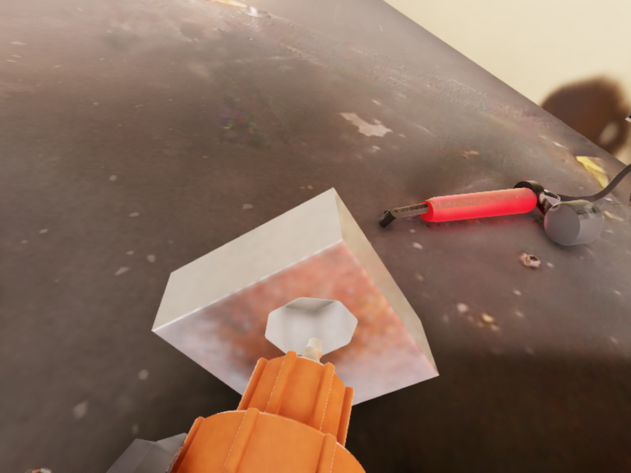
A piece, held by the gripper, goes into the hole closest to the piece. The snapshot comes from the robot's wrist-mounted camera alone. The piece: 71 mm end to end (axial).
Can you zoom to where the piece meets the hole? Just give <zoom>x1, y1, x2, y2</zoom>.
<zoom>160, 183, 450, 473</zoom>
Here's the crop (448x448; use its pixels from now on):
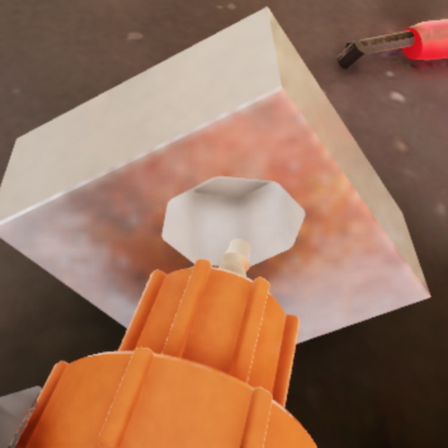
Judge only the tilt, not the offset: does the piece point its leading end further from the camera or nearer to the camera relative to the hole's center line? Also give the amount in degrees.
further, 3 degrees
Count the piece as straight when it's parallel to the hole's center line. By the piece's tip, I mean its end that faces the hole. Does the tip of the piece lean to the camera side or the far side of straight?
It leans to the far side, by 3°.
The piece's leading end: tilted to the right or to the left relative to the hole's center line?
right
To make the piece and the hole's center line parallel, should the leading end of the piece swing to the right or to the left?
left
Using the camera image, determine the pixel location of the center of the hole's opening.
(233, 225)
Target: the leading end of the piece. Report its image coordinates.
(240, 245)
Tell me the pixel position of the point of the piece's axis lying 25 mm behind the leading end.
(217, 322)
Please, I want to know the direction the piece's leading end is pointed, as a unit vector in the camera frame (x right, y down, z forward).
[0.23, -0.56, 0.79]
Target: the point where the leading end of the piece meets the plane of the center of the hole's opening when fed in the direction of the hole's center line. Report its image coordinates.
(238, 224)
